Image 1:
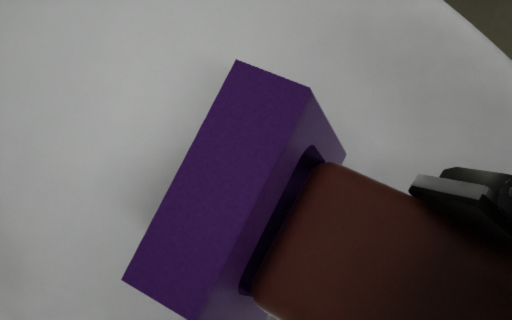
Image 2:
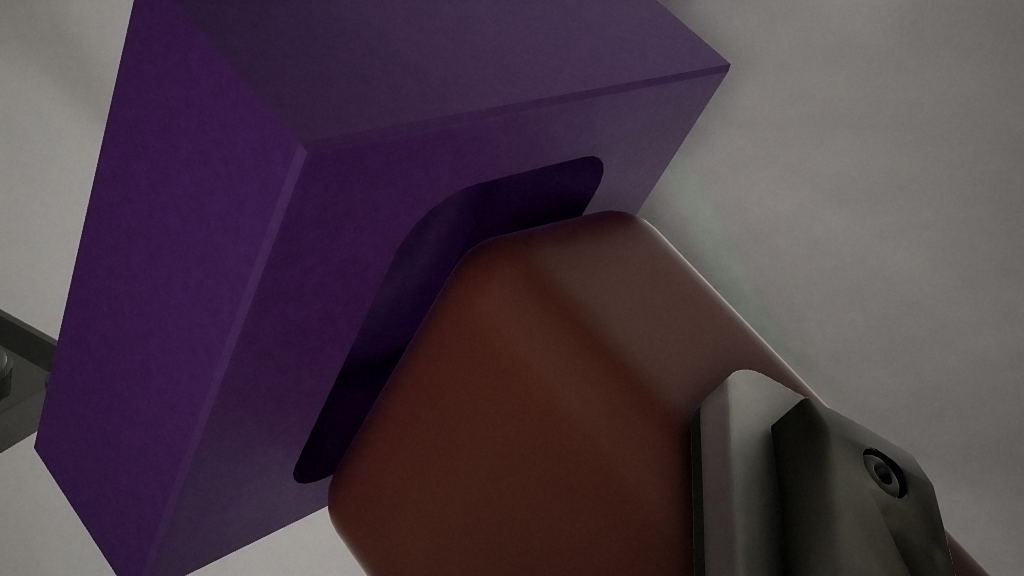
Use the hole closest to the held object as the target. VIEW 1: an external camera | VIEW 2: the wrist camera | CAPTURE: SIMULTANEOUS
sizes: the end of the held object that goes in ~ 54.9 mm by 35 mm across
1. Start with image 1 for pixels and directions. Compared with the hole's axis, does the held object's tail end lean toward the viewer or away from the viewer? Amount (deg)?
Toward, 1 deg

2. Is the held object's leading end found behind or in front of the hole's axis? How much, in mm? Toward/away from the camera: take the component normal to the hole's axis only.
Behind, 1.5 mm

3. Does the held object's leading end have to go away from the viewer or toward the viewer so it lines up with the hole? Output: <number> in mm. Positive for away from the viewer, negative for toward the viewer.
-1.5

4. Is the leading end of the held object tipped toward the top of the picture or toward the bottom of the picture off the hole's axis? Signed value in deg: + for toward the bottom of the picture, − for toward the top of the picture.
-1

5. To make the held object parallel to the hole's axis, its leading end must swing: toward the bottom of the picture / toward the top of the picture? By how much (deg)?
Down, 1 deg

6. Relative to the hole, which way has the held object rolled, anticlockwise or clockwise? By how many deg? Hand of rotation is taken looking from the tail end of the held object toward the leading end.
Clockwise, 3 deg

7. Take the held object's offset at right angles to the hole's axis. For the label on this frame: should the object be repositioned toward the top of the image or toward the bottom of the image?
Top

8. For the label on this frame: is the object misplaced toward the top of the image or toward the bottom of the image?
Bottom

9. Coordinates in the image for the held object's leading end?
x=289, y=231

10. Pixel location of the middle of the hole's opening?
x=285, y=224

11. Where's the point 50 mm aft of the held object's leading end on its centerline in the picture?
x=423, y=300

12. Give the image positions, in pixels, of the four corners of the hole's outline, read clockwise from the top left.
x=309, y=138, x=328, y=166, x=263, y=298, x=232, y=293

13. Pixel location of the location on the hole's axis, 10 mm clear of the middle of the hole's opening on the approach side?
x=310, y=236

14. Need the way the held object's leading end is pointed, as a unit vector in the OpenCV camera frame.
[-0.83, -0.39, 0.40]

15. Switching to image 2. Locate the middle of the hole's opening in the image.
x=446, y=328

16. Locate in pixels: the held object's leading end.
x=459, y=345

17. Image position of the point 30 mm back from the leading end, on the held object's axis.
x=603, y=519

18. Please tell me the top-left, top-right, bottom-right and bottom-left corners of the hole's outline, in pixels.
x=422, y=197, x=622, y=146, x=462, y=414, x=279, y=499

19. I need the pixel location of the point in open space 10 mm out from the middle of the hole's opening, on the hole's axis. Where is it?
x=493, y=382

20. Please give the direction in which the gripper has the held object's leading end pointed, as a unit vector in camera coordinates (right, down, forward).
[-0.61, -0.70, 0.36]

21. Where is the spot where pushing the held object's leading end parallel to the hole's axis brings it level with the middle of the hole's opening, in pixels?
x=449, y=333

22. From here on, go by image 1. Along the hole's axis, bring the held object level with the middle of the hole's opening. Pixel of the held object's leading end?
x=284, y=229
